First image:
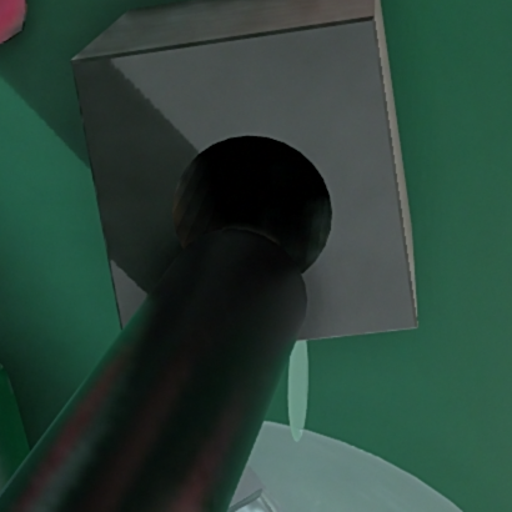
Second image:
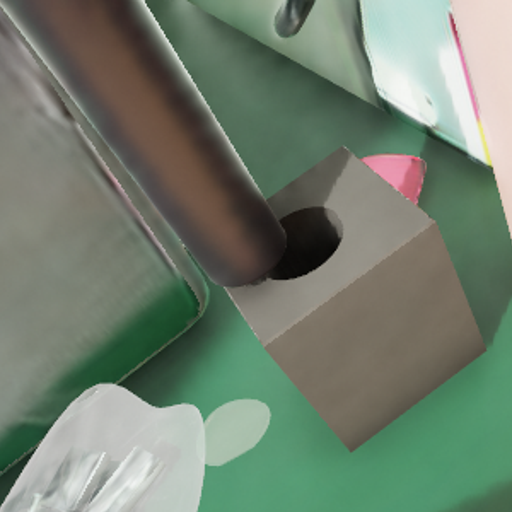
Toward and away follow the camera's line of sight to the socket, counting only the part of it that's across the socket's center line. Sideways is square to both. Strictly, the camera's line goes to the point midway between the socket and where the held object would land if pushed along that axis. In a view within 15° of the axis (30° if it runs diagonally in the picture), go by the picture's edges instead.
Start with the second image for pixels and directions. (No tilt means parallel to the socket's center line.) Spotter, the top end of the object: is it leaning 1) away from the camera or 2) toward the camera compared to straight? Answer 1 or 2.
1
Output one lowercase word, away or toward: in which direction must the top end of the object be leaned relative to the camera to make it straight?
toward
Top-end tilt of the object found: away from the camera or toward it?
The top end is tilted 5° away from the camera.
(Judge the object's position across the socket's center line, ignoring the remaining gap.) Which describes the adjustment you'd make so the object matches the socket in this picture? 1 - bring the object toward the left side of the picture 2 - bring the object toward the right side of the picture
2
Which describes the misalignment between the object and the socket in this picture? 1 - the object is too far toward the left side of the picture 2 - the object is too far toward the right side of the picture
1
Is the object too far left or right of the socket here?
left
